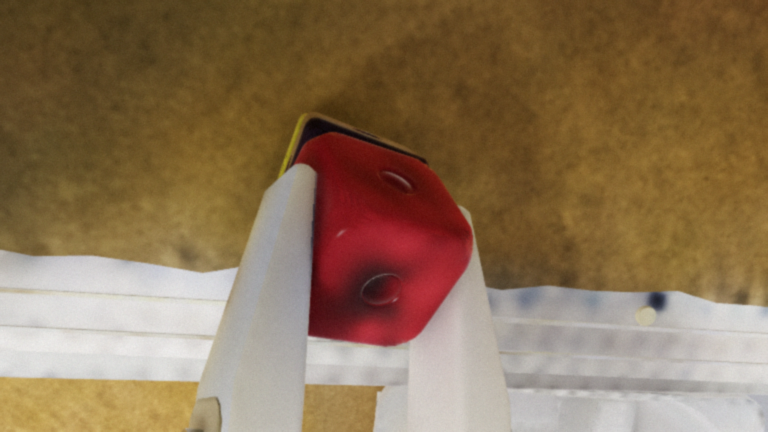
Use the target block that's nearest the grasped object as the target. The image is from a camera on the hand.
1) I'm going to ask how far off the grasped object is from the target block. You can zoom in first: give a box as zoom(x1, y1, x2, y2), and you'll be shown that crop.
zoom(200, 0, 510, 310)
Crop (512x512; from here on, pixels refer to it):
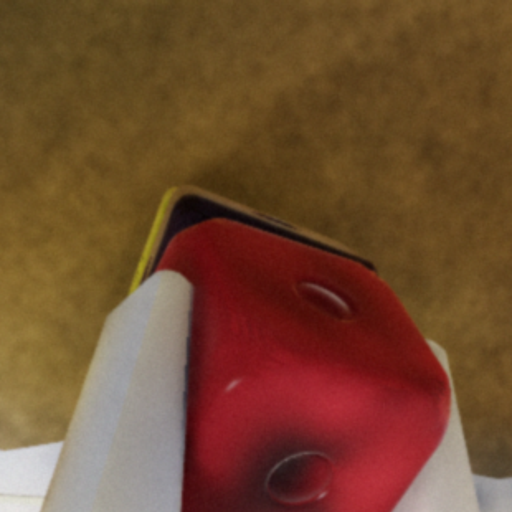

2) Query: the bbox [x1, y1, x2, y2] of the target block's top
[110, 196, 382, 463]

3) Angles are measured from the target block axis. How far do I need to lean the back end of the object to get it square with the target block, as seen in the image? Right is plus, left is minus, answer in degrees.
-9°

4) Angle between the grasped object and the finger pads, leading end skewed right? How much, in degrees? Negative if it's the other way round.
0

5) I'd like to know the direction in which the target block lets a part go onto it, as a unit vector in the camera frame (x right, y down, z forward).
[-0.13, -0.21, 0.97]

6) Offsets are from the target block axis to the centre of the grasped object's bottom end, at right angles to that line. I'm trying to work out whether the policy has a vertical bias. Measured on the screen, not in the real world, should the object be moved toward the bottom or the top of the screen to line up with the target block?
Bottom

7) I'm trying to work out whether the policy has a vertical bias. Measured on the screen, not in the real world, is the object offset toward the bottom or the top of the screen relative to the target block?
Top

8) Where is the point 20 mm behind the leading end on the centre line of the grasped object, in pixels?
(274, 413)

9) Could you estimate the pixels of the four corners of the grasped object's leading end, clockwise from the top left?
(185, 199), (383, 266), (284, 429), (94, 387)

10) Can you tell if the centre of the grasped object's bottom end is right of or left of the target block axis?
left

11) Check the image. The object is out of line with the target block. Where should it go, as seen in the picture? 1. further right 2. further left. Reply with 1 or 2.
1

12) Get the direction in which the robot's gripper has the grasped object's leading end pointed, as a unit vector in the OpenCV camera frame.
[-0.28, -0.59, 0.75]

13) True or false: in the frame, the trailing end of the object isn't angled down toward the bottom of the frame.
False

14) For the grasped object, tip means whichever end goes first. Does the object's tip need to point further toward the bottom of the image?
Yes

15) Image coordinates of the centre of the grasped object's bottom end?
(239, 326)

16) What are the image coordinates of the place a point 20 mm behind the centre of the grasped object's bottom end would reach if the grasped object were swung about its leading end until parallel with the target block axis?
(250, 354)

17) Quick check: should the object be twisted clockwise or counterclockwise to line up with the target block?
counterclockwise

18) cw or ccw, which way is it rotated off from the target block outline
cw

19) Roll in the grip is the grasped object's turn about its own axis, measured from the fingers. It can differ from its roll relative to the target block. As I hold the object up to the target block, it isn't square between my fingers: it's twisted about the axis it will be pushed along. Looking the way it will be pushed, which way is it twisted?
Clockwise

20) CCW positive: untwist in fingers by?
+2°

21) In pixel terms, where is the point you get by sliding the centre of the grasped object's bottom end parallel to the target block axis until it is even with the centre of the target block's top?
(234, 312)

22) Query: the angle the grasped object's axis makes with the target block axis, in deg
27°

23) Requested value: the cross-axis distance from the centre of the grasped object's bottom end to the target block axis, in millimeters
4.1 mm
